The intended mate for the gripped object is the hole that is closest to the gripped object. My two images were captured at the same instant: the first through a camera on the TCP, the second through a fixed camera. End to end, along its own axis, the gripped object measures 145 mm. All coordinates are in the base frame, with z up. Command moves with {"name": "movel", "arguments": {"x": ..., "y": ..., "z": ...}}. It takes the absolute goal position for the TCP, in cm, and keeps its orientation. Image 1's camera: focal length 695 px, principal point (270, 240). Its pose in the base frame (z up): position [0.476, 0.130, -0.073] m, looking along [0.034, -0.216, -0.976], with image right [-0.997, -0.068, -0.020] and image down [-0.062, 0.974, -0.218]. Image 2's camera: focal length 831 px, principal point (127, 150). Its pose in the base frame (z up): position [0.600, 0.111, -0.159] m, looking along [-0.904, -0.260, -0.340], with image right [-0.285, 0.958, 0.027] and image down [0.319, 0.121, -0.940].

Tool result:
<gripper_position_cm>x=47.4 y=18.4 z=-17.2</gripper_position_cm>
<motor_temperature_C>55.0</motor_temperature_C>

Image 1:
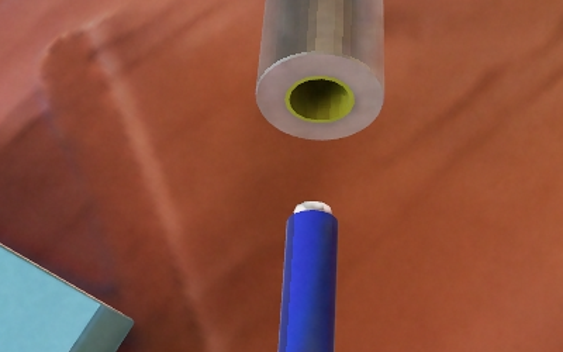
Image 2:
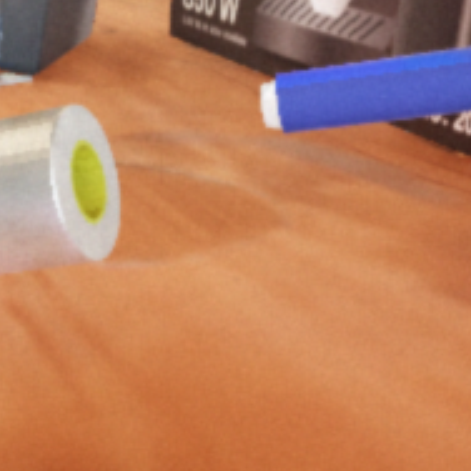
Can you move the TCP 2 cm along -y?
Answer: {"name": "movel", "arguments": {"x": 47.4, "y": 16.4, "z": -17.2}}
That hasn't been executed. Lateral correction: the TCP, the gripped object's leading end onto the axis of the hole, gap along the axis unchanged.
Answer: {"name": "movel", "arguments": {"x": 47.4, "y": 18.6, "z": -17.9}}
